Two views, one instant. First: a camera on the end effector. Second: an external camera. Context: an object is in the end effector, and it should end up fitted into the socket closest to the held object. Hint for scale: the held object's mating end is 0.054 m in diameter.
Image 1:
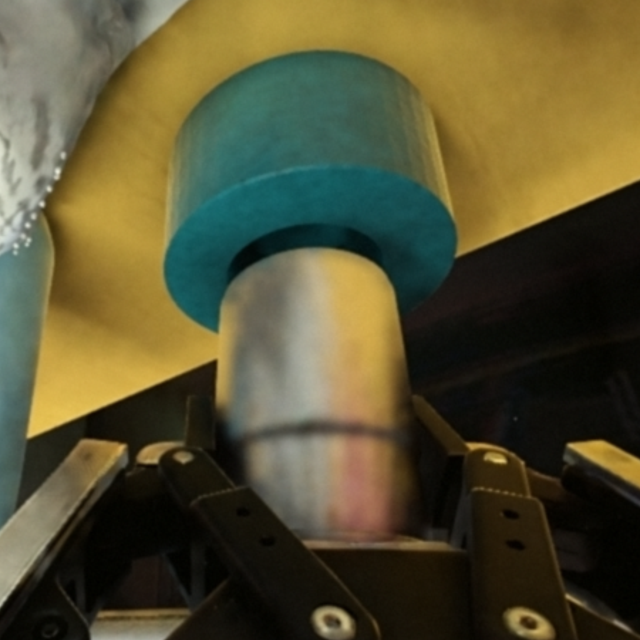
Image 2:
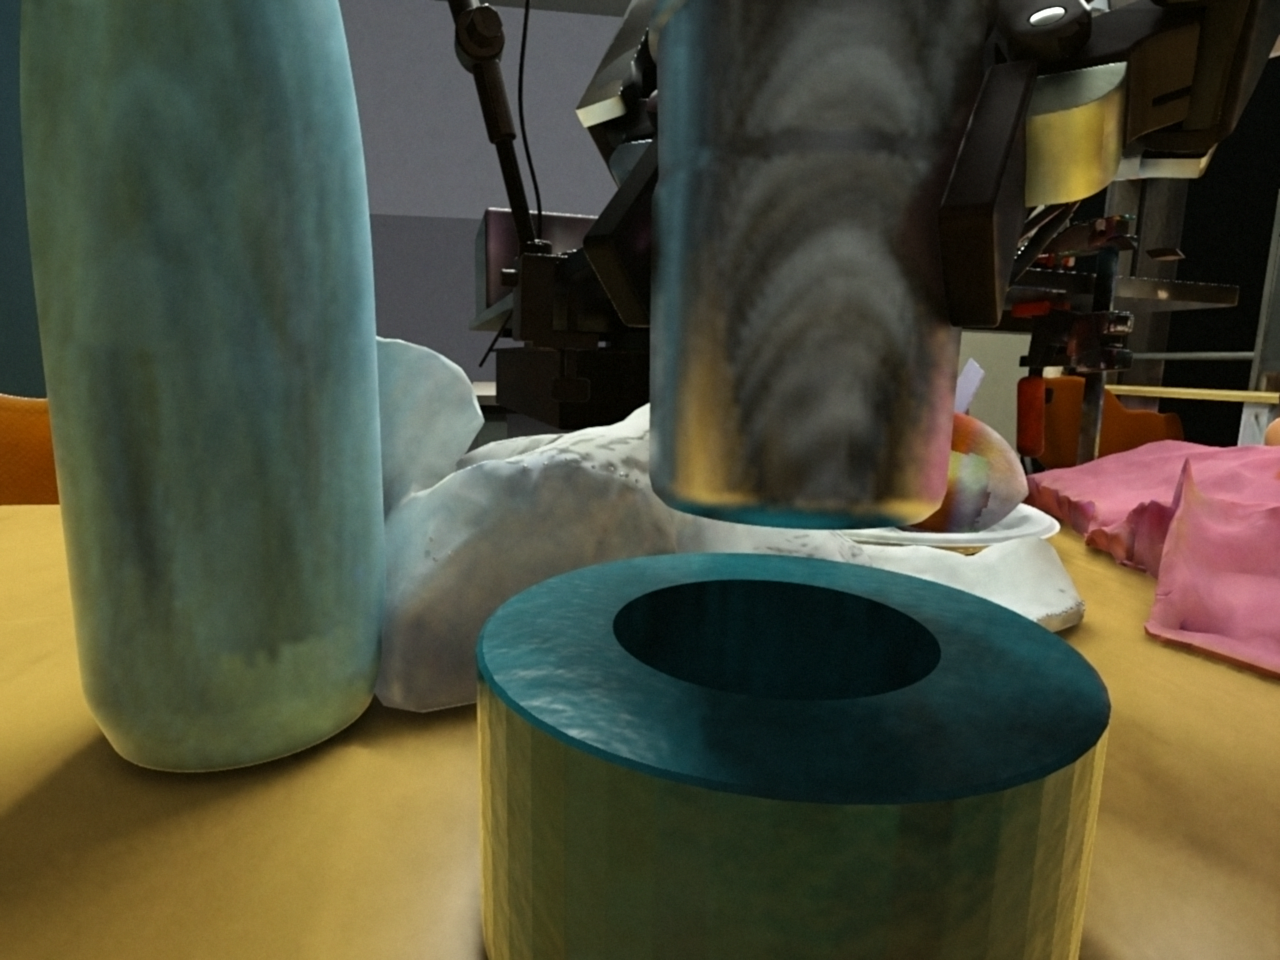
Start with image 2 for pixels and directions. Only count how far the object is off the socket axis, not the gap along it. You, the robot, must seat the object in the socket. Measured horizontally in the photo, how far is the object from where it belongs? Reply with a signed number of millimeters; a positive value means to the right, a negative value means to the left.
+2 mm

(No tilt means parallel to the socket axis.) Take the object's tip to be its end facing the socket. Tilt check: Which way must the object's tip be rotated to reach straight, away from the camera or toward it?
The tip must be rotated 3.0° away from the camera.

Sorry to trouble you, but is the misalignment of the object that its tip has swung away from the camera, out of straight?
No

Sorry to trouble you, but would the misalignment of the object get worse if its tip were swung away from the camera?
No

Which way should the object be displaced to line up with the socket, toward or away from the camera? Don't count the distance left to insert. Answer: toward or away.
toward
